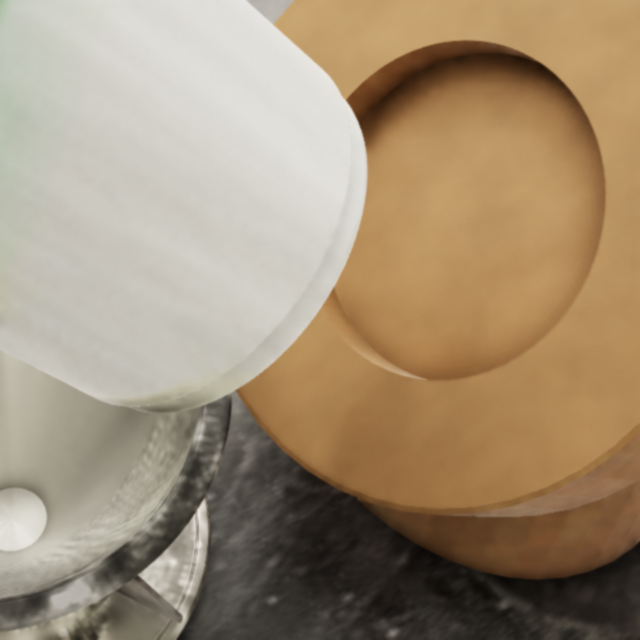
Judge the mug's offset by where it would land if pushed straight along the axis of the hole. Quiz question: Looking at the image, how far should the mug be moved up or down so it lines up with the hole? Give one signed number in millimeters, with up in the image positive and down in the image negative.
+20.7 mm
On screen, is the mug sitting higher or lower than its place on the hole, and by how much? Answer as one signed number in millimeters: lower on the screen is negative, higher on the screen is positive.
-20.7 mm
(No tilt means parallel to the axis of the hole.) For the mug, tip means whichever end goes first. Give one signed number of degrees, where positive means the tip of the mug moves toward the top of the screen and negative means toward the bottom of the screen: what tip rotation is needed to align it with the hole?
15
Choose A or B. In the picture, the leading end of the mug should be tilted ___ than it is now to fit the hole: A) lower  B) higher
B
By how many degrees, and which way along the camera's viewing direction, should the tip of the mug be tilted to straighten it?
16° away from the camera
